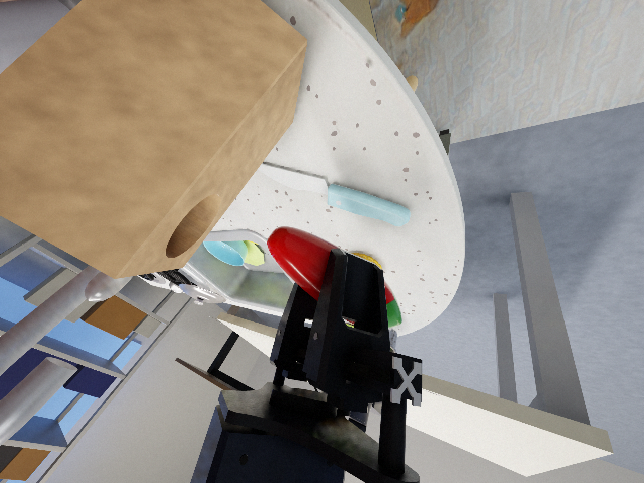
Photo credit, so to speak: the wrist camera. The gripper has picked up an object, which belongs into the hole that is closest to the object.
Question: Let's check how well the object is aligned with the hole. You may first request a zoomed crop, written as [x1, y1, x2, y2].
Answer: [60, 70, 430, 440]
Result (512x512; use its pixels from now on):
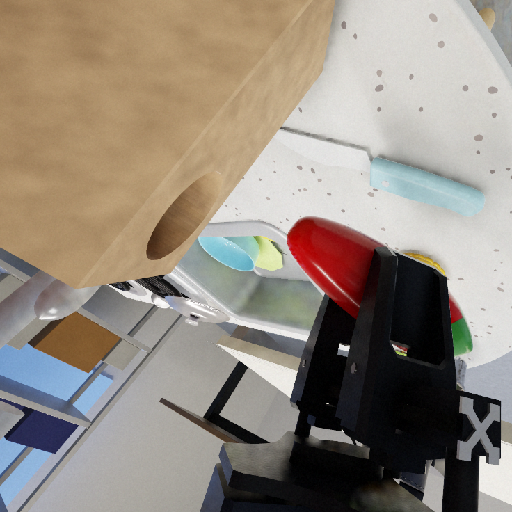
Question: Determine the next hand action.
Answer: Swing the object's rear end 7° closer to the camera, pivoting on its leading end. Move the object 14.6 mm down in the image and 10.4 mm closer to the camera. Then guide it straight in.
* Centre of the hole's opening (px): [188, 215]
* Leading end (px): [291, 226]
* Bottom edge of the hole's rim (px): [153, 260]
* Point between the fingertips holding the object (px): [384, 269]
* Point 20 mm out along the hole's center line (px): [249, 254]
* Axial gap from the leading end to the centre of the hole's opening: 25.2 mm
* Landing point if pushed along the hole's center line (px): [226, 182]
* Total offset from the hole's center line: 18.0 mm
